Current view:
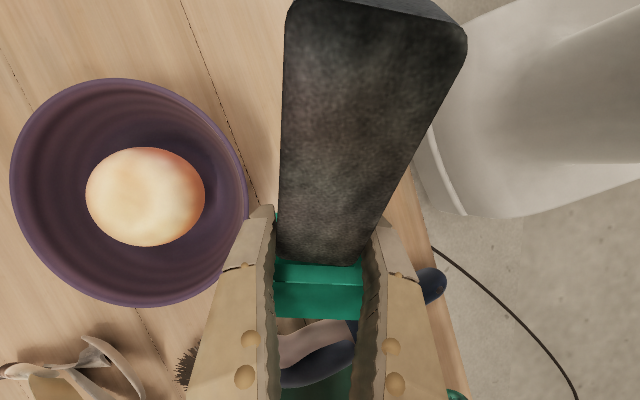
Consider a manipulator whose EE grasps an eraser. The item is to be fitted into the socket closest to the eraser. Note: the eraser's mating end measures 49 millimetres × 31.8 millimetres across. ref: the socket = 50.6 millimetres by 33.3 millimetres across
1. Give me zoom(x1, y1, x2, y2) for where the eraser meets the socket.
zoom(100, 0, 490, 390)
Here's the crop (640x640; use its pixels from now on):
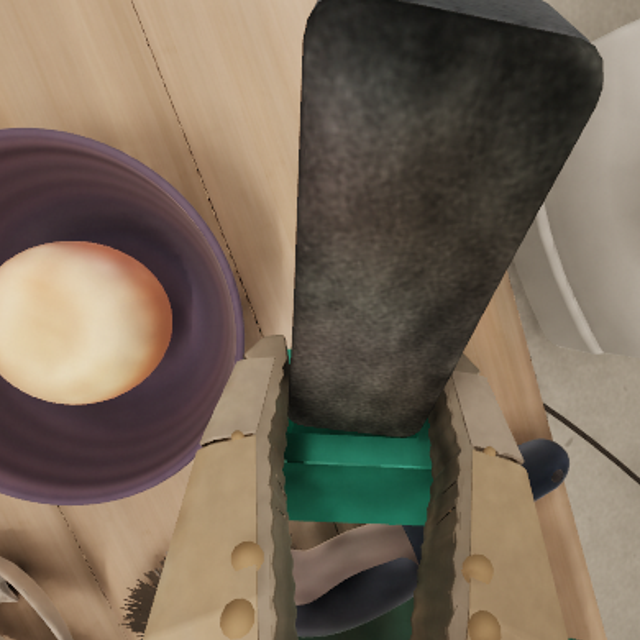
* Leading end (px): (354, 397)
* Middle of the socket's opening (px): (353, 401)
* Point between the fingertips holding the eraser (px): (362, 348)
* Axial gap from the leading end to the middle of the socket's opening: 4.5 mm
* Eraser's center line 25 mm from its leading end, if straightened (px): (358, 350)
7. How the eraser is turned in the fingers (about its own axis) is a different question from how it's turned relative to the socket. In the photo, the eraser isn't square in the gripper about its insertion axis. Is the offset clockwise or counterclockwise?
Clockwise
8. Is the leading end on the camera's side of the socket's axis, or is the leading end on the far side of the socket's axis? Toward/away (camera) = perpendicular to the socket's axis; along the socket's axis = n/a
Camera's side
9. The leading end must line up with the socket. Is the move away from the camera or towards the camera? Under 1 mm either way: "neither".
Away
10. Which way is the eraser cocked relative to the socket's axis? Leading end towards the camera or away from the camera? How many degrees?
10° away
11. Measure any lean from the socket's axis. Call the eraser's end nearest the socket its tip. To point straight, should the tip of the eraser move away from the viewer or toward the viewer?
toward
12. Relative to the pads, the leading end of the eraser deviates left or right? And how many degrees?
5° left
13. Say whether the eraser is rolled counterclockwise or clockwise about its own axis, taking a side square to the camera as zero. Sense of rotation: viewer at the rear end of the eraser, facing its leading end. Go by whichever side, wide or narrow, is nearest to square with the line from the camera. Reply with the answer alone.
Counterclockwise
